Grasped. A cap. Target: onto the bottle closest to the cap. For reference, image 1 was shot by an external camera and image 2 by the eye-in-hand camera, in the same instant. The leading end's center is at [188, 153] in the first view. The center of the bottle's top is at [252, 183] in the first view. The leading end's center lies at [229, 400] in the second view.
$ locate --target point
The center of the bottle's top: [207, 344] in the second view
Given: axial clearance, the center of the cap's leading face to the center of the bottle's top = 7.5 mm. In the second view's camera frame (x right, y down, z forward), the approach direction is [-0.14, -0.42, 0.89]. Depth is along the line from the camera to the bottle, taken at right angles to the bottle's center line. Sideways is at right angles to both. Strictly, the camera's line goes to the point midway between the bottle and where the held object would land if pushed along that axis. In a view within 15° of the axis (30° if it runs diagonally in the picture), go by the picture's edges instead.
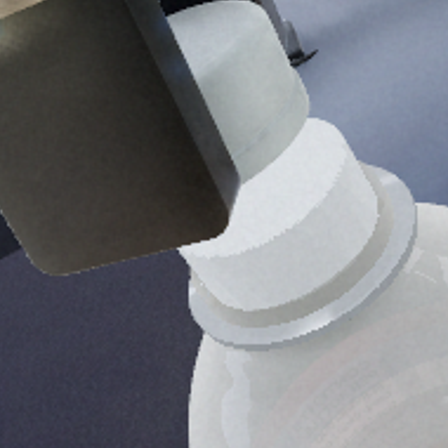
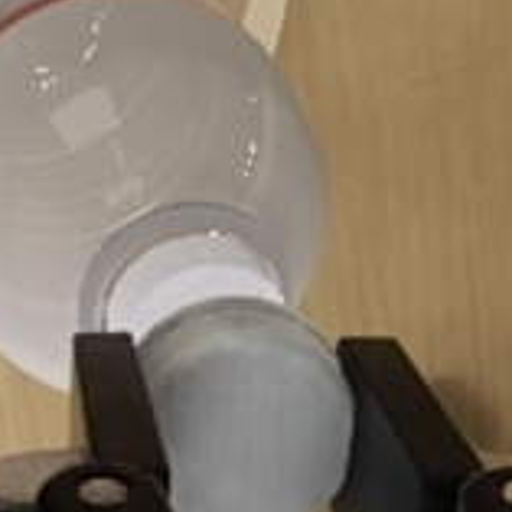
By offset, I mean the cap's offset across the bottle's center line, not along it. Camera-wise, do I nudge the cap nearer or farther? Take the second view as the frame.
nearer
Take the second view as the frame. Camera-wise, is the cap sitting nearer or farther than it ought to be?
farther
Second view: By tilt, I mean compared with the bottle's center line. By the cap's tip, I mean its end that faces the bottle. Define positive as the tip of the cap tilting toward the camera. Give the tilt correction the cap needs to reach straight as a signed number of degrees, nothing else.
7
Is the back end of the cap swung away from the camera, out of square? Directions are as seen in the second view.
No
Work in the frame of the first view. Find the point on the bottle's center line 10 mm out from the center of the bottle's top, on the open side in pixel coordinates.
[209, 117]
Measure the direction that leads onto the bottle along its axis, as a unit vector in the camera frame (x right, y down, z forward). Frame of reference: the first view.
[0.54, 0.66, 0.53]
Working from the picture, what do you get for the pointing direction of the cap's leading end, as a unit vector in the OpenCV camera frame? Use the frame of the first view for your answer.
[0.46, 0.76, 0.46]
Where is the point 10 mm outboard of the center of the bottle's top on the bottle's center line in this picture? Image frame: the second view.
[229, 383]
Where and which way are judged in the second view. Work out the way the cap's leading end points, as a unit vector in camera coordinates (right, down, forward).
[-0.02, -0.37, 0.93]
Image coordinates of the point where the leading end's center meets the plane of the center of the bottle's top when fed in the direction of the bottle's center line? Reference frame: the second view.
[213, 371]
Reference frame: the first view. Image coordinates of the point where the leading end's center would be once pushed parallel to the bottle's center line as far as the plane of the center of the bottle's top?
[220, 200]
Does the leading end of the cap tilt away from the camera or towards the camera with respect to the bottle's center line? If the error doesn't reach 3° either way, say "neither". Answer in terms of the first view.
Towards
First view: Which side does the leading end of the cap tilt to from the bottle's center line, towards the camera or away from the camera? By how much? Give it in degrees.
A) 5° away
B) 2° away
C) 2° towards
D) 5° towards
D
